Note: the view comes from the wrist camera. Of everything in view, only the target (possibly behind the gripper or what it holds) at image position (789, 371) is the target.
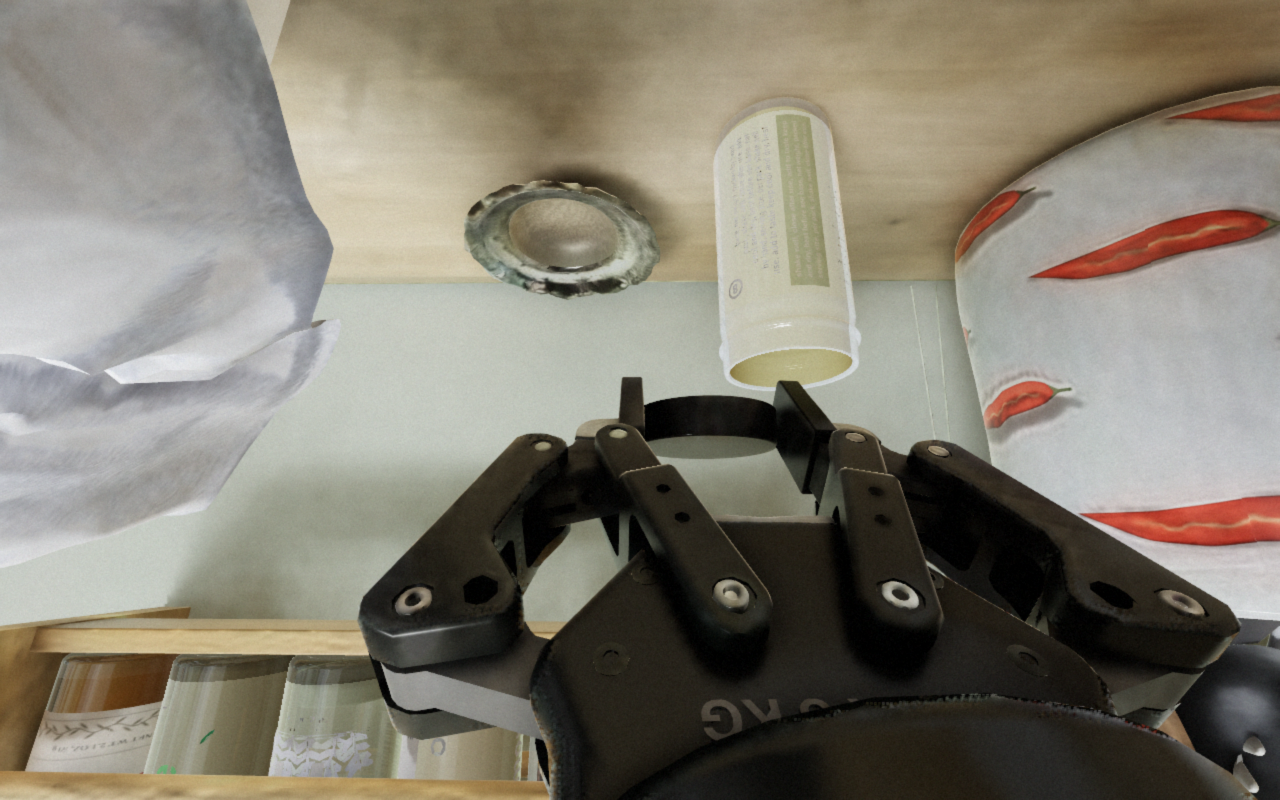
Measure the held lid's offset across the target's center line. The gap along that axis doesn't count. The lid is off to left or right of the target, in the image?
Left

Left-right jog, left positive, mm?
-30.5 mm

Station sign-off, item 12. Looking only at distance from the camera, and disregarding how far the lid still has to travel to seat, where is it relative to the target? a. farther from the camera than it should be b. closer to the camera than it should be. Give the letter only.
a

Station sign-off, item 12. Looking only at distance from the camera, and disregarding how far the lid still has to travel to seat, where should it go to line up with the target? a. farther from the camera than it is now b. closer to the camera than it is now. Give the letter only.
b
